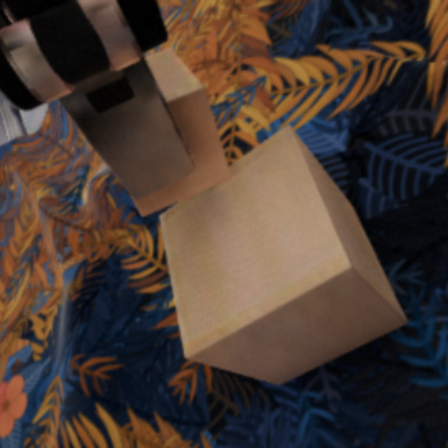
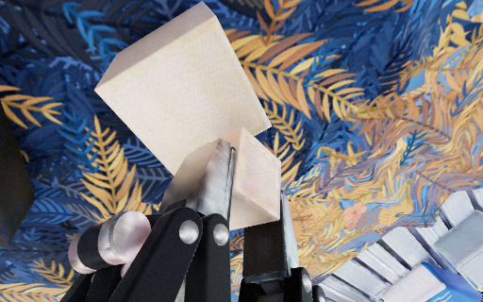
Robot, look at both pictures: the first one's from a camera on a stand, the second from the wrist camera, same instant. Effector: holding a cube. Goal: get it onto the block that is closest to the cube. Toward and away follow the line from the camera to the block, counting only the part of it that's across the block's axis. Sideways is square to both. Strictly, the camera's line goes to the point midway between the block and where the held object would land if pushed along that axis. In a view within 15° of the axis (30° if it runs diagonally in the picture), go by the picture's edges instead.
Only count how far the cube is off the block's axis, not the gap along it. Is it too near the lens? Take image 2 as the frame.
No
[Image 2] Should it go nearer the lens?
Yes
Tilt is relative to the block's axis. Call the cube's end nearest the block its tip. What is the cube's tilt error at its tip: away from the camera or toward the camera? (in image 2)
The tip is off by 16° toward the camera.
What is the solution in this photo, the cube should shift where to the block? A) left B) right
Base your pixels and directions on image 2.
A
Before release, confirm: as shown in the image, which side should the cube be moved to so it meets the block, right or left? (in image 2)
Left
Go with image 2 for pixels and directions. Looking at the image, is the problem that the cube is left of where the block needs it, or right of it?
It's right of it.
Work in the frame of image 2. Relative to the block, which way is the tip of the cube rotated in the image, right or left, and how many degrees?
Right, 21 degrees
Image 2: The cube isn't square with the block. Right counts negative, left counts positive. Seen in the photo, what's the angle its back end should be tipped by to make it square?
-21°
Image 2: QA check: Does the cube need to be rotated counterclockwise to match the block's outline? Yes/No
No
